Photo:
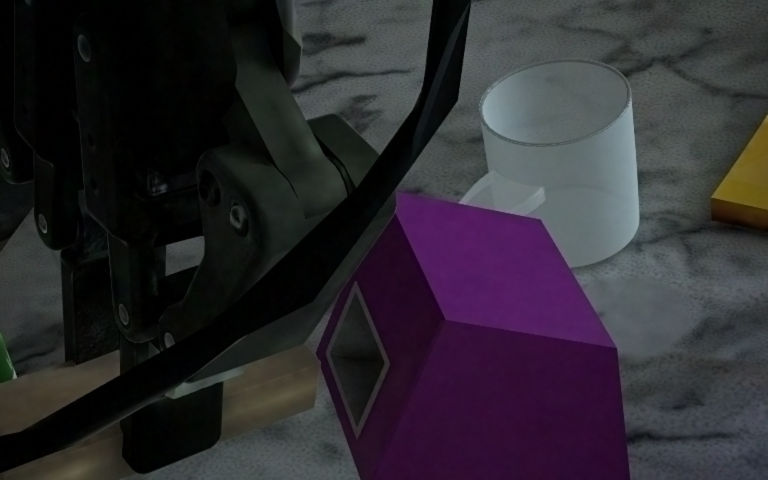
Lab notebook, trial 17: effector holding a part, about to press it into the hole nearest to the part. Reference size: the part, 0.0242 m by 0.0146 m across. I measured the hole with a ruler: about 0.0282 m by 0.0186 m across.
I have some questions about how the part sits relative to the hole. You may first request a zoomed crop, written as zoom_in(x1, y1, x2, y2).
zoom_in(250, 260, 470, 480)
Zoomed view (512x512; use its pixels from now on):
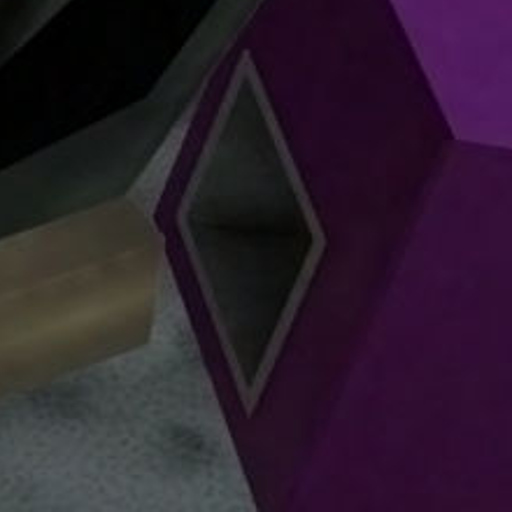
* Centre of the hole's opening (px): [247, 228]
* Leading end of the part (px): [96, 211]
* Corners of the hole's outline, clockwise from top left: [246, 72], [314, 240], [248, 390], [185, 218]
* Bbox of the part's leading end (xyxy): [28, 80, 168, 344]
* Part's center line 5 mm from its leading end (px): [51, 227]
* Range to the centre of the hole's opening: 39.9 cm
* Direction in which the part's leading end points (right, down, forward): [0.83, -0.27, 0.48]
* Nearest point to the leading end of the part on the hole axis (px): [95, 205]
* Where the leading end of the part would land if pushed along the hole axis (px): [248, 234]
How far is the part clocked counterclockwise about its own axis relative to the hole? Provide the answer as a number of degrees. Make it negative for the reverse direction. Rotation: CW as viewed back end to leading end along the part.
-5
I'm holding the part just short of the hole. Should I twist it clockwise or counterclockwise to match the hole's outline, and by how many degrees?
Counterclockwise, 5 degrees.
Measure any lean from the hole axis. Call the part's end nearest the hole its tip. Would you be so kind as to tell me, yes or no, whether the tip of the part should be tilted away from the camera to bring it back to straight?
No
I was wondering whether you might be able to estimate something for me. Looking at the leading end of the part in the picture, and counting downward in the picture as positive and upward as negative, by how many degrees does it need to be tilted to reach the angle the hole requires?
+25°
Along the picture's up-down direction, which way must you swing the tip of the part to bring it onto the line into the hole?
Downward
